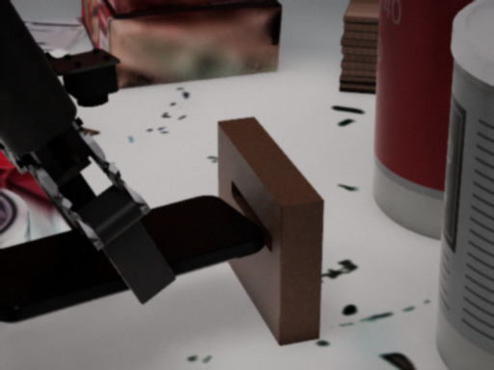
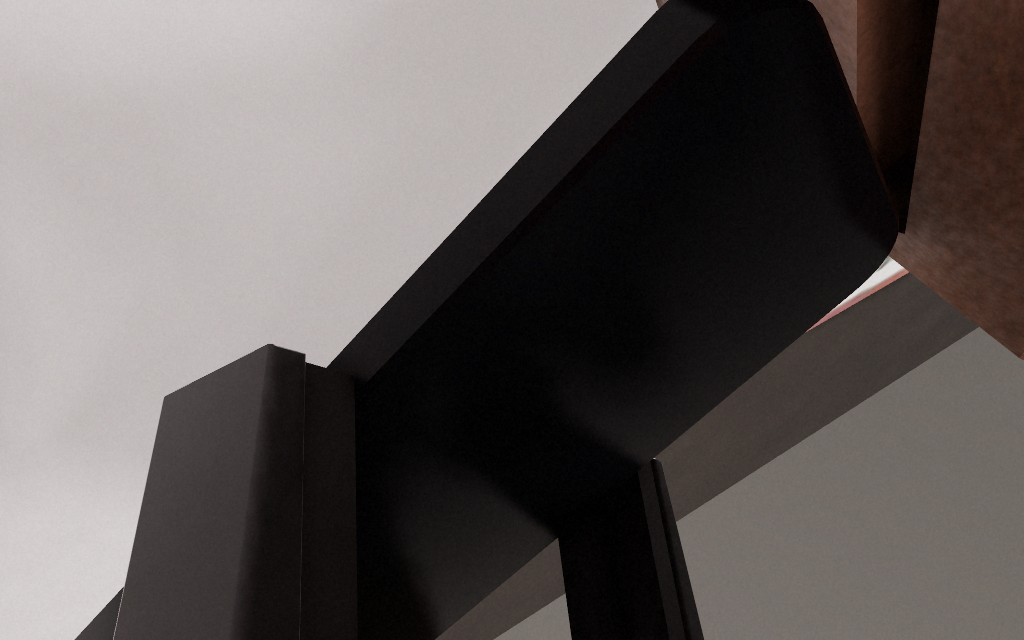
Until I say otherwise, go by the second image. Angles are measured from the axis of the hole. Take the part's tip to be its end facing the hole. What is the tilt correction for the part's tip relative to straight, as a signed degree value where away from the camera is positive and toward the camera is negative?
+9°

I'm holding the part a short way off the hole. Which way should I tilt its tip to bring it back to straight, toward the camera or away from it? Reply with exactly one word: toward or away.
away

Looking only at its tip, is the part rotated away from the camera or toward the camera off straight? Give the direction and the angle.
Toward the camera, 9°

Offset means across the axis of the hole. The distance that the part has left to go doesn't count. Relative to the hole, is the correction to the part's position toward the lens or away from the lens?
Toward the lens

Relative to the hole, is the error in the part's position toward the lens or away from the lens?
Away from the lens

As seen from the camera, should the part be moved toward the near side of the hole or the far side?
near

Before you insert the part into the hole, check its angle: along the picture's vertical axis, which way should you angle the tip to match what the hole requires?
Down

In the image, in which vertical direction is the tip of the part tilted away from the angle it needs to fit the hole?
Up

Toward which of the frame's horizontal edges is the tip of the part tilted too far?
Toward the top edge
